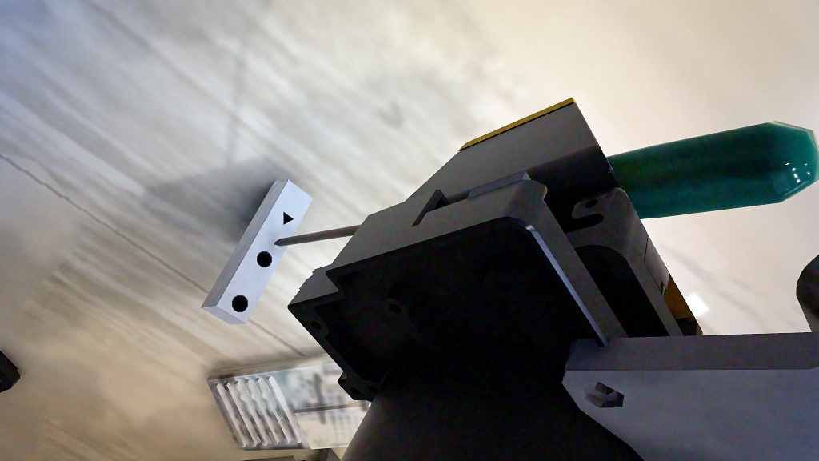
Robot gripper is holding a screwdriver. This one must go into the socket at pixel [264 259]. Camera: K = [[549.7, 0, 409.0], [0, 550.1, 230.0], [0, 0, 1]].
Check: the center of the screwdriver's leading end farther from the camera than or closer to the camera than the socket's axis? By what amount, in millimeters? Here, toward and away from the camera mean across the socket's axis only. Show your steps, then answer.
Leading end at (274,243), socket at (264,259)
Gap along the axis ≈ 1.2 mm
Pushed straight in, it lands at (273,243)
Its miss has a component of 13.1 px farther from the camera
Scale that way ≈ 1.45 px/mm
Offset = 13.1 / 1.45 = 9.0 mm
So: Farther, 9.0 mm

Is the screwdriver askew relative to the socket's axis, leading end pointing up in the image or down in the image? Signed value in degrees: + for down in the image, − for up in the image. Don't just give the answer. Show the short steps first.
Leading end at (274,243)
50 mm back along its center line: (313,237)
If it were straight, that would be at (316,231)
The difference has a component of 4.3 px down in the image
At about 1.78 px/mm, that's 4.3 / 1.78 = 2.4 mm
Its tail end leans asin(2.4 / 50) = 3° that way, so its leading end points up in the image
So: -3

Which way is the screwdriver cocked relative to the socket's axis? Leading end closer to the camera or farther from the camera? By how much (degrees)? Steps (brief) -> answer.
Leading end at (274,243)
50 mm back along its center line: (313,237)
If it were straight, that would be at (316,231)
The difference has a component of 4.4 px closer to the camera
At about 1.51 px/mm, that's 4.4 / 1.51 = 2.9 mm
Its tail end leans asin(2.9 / 50) = 3° that way, so its leading end points farther from the camera
So: Farther, 3 degrees

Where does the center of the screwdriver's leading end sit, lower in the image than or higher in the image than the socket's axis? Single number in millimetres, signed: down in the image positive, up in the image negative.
-8.0

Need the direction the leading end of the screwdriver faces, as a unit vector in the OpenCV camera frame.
[-0.63, 0.09, 0.77]

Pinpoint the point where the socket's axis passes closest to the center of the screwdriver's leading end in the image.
(265,259)
